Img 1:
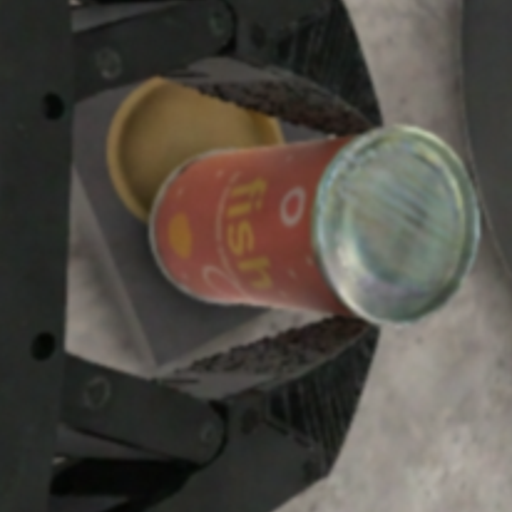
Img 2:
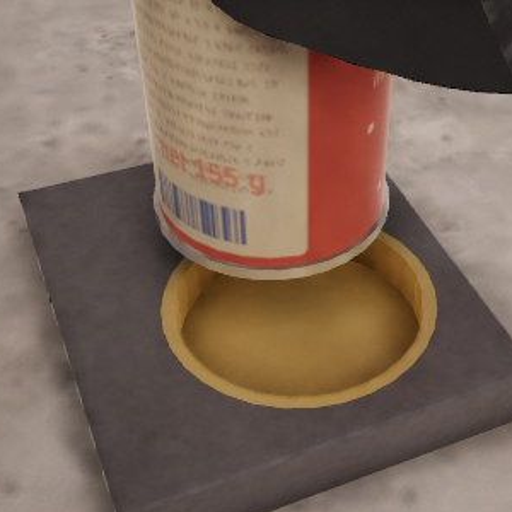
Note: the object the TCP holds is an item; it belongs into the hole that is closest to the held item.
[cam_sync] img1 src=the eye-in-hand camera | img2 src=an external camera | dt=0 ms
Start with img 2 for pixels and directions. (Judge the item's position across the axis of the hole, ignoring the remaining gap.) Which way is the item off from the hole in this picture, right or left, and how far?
Left, 5 mm
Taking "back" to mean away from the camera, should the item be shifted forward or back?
forward
